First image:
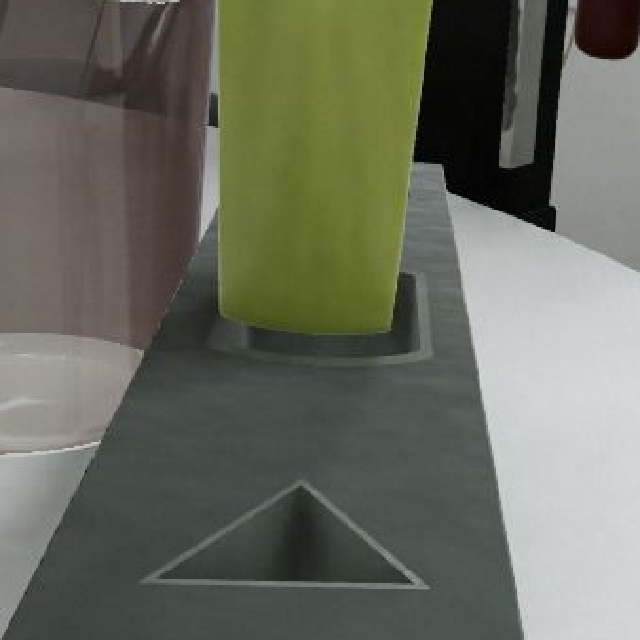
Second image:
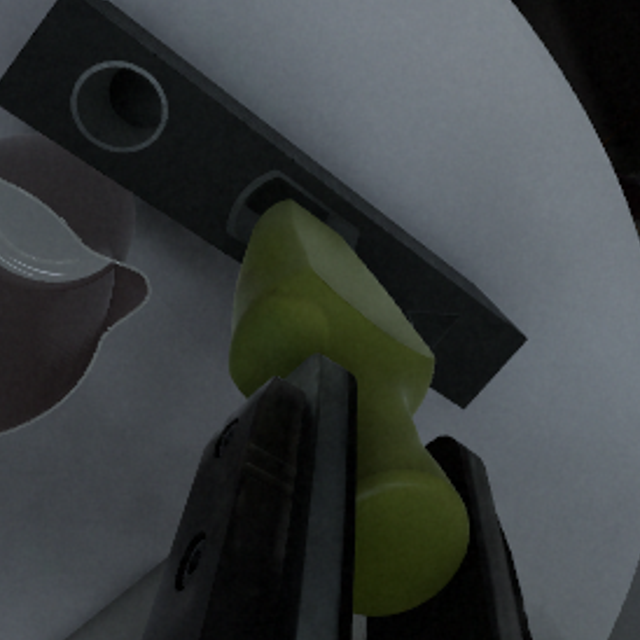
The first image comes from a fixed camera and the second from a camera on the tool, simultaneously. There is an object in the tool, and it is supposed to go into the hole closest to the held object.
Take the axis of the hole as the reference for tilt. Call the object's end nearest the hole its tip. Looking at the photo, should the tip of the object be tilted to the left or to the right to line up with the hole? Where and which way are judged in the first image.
To the right.

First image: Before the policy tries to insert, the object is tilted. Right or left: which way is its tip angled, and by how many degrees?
Left, 2 degrees

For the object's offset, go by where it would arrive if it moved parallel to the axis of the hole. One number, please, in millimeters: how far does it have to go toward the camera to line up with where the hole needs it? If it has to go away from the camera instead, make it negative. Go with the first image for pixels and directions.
-3 mm

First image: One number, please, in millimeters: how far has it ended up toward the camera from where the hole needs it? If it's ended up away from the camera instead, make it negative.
+3 mm

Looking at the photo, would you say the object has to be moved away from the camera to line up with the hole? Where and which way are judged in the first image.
Yes

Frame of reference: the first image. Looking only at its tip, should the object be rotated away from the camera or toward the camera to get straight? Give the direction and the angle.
Away from the camera, 3°

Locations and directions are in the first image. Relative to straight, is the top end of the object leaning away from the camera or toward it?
It leans 3 degrees away from the camera.

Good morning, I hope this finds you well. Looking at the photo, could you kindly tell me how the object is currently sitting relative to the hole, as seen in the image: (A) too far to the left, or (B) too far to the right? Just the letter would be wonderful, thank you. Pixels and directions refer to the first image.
A
